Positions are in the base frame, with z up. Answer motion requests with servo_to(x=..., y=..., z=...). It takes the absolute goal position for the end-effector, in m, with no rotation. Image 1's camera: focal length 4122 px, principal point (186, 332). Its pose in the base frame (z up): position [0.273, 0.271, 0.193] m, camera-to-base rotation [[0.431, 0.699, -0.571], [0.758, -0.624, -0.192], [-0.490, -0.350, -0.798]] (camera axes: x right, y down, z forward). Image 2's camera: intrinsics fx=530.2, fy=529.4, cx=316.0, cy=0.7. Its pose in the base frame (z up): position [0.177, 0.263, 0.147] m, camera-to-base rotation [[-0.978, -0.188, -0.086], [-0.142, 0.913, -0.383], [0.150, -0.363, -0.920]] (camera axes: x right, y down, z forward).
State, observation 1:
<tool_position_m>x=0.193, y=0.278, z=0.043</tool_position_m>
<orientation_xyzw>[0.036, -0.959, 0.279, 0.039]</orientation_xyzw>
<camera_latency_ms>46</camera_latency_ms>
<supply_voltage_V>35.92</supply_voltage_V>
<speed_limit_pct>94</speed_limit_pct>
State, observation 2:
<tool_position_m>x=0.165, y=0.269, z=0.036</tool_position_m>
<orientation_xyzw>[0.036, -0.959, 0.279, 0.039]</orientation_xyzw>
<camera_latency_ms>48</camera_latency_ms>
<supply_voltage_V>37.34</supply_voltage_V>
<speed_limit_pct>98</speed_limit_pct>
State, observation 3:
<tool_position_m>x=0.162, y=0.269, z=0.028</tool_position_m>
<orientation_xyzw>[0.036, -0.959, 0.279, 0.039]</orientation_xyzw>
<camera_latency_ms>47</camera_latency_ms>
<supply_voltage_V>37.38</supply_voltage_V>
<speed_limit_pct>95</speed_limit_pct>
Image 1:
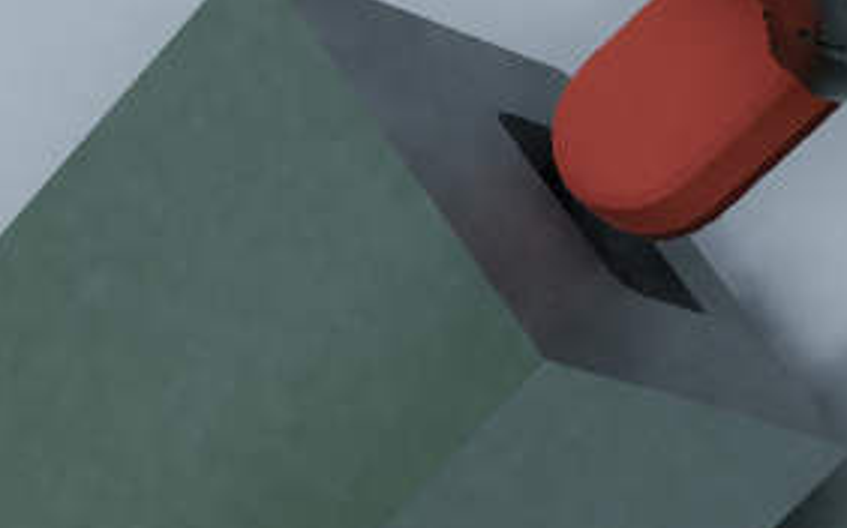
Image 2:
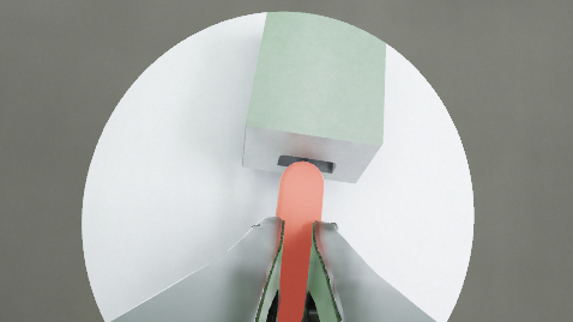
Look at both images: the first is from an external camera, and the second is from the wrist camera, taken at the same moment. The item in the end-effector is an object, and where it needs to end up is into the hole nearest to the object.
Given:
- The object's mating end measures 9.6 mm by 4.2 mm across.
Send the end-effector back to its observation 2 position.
servo_to(x=0.165, y=0.269, z=0.036)
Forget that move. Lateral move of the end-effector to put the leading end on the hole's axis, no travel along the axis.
servo_to(x=0.161, y=0.270, z=0.025)
